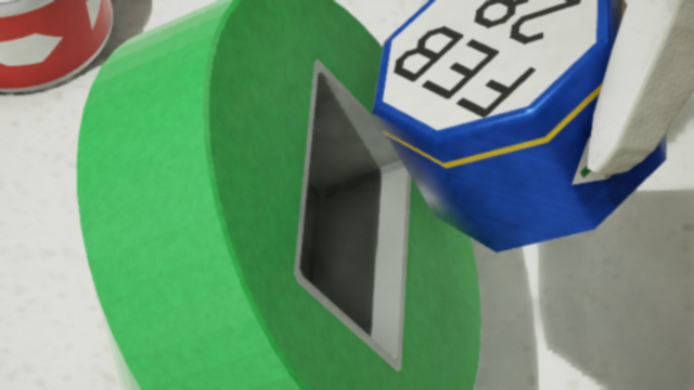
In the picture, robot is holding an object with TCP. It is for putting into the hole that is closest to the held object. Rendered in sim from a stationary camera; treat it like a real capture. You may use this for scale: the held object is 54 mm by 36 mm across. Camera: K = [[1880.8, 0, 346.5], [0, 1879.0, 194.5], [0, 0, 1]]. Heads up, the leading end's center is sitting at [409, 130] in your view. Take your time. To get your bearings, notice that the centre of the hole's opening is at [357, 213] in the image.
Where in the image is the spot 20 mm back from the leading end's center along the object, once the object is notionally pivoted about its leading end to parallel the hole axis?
[487, 102]
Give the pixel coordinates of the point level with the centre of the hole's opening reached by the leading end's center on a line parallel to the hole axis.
[370, 145]
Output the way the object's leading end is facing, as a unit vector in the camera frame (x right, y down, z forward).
[-0.89, 0.23, 0.38]
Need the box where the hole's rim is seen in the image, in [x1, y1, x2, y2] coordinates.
[299, 69, 407, 360]
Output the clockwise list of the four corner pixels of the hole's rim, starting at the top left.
[318, 69], [407, 161], [397, 360], [299, 272]
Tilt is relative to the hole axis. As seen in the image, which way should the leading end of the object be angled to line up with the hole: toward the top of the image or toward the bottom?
bottom
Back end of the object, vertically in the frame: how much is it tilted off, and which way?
5°, down
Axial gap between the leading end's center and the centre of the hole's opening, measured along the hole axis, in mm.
10.3 mm
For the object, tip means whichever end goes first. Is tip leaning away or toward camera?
toward
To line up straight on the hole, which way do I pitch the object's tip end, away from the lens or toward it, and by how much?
Away from the lens, 5°
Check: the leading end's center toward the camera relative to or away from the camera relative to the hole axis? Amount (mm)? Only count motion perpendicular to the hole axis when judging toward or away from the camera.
17.1 mm away
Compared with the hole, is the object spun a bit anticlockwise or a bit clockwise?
clockwise
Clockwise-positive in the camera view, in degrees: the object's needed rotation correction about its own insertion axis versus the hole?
-7°
